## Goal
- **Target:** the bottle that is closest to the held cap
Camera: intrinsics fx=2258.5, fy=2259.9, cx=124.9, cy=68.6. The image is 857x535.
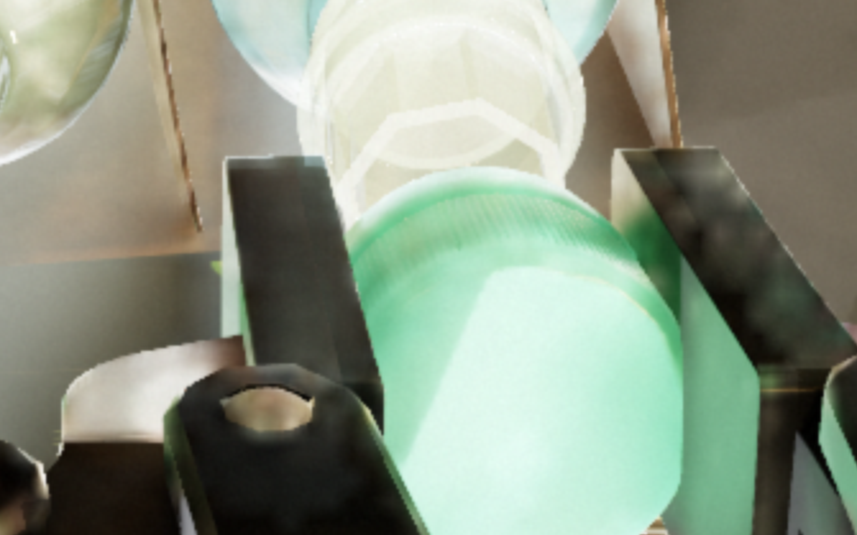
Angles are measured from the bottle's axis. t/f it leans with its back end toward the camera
true
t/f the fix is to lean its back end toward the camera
false
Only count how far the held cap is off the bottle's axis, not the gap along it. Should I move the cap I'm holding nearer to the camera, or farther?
I should move it farther.
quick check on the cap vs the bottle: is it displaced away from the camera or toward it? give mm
toward the camera, 1.9 mm
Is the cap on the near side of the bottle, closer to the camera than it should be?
Yes
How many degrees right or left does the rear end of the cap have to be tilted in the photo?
6° left.
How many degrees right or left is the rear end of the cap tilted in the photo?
6° right.
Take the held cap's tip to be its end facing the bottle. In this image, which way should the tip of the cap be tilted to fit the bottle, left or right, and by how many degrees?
Right, 6 degrees
